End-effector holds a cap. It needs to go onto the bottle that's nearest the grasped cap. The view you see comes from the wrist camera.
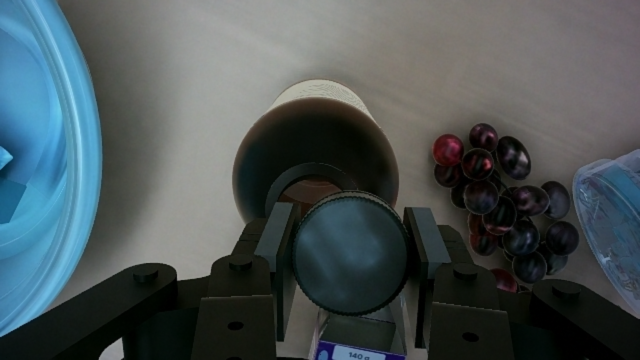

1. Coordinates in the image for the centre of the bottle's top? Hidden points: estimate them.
[313, 210]
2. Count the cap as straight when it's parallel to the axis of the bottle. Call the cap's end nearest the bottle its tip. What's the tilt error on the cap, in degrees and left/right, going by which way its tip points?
2° right
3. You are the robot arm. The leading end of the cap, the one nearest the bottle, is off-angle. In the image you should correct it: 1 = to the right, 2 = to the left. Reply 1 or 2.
2
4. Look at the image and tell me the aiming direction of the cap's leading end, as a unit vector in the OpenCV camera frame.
[0.06, -0.04, 1.00]
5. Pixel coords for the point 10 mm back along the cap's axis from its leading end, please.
[351, 252]
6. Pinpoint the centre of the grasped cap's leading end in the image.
[351, 245]
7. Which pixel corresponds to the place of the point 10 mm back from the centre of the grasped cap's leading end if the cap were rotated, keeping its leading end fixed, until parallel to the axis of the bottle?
[353, 260]
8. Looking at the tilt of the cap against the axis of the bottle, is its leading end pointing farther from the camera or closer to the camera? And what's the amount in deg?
12 degrees farther
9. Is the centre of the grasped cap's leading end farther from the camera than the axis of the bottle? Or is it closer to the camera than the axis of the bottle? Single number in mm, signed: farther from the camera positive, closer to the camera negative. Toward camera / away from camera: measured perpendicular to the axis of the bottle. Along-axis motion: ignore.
0.7
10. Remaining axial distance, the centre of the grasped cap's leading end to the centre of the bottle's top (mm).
30.9 mm
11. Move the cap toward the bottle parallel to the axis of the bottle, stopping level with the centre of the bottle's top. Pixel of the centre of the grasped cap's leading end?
[346, 211]
